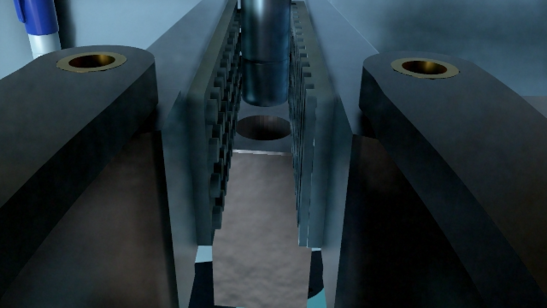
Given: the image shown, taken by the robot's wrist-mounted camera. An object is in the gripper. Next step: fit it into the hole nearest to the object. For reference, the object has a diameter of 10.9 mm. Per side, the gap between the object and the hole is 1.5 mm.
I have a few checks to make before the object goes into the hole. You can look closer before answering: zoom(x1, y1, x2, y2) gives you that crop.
zoom(160, 0, 360, 200)
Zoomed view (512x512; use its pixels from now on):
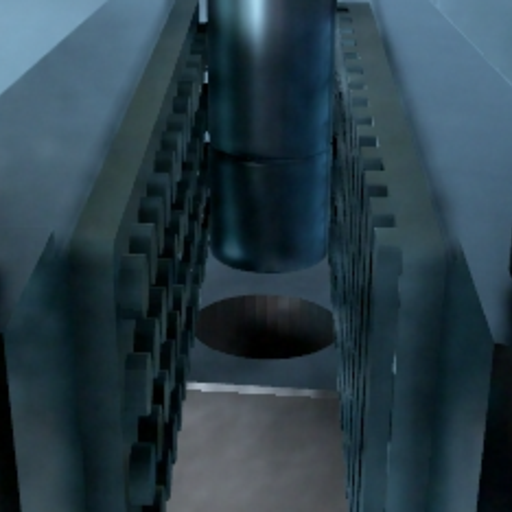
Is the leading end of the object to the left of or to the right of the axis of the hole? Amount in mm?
0.1 mm right
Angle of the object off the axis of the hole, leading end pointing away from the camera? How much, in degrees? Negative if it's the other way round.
0.3
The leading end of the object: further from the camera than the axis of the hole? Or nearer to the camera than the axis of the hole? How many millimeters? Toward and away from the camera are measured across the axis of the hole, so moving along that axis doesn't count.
3.2 mm further
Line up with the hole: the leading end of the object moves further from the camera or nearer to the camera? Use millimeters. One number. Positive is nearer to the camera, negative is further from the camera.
3.2
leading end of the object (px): (269, 251)
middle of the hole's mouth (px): (266, 325)
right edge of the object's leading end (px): (328, 252)
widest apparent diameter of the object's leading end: 118 px
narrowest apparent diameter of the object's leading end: 45 px
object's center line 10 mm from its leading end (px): (270, 145)
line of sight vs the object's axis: 67.6°
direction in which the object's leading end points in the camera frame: [-0.02, 0.87, 0.49]
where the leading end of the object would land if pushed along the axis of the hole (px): (267, 310)
